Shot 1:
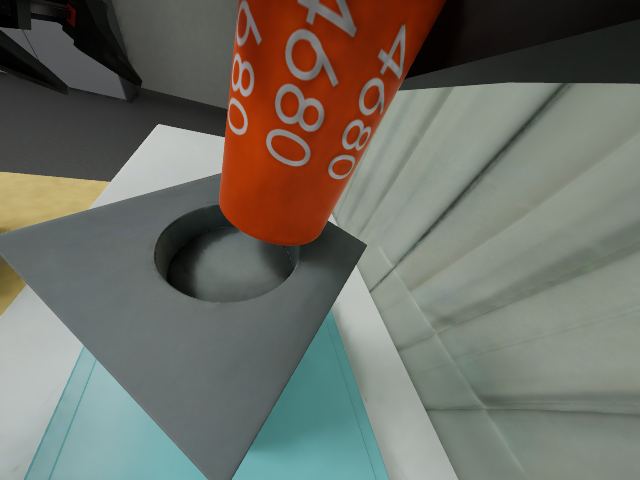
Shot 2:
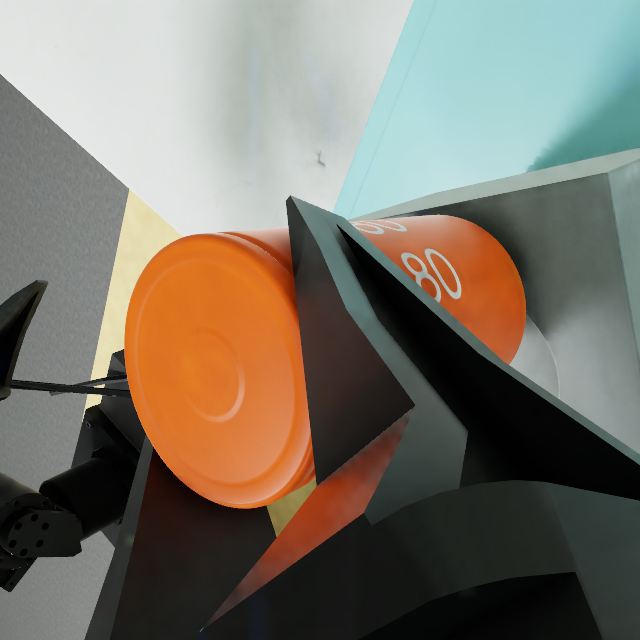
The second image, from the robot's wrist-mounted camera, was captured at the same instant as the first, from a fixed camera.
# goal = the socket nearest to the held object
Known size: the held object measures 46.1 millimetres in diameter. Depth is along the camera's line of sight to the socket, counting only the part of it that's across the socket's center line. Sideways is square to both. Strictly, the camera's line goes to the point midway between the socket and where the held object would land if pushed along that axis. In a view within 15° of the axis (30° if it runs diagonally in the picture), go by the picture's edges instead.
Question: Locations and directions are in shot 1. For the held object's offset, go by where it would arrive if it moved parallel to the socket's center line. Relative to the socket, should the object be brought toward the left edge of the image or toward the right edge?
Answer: It should be brought toward the left edge.
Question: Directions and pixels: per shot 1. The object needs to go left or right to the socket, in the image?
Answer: Left
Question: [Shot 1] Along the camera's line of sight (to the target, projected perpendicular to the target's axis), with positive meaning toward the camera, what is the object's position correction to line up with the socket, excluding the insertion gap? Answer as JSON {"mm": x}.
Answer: {"mm": 15.2}
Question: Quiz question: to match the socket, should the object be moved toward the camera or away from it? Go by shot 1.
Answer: Toward it
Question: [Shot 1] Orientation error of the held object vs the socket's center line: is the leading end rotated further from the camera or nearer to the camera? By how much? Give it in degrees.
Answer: 4° nearer
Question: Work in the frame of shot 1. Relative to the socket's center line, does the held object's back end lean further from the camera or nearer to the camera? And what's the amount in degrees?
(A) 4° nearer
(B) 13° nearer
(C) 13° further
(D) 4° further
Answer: D
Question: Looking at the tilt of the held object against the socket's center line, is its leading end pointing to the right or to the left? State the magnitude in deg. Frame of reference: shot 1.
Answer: 7° left
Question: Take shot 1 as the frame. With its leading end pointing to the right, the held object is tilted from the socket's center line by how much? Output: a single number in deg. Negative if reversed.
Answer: -7
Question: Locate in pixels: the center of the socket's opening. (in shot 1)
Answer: (237, 242)
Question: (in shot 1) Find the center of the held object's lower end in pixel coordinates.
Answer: (275, 210)
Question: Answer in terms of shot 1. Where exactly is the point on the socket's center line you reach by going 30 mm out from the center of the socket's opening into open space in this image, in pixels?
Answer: (237, 174)
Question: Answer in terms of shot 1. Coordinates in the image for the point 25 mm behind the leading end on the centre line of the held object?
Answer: (292, 157)
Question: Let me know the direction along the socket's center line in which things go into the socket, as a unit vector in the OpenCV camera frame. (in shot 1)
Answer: [-0.30, 0.68, 0.67]
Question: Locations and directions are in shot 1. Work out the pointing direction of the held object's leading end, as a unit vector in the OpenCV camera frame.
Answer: [-0.39, 0.72, 0.58]
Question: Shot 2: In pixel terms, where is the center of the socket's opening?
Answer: (464, 373)
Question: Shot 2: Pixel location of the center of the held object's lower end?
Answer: (439, 306)
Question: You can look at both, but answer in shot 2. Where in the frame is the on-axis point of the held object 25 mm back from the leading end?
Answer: (386, 321)
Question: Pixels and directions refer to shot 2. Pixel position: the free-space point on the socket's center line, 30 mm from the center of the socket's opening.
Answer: (405, 417)
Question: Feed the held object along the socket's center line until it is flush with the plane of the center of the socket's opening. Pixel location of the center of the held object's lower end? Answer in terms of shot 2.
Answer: (452, 298)
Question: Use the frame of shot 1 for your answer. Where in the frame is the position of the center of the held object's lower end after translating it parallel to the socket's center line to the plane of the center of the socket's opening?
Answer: (273, 222)
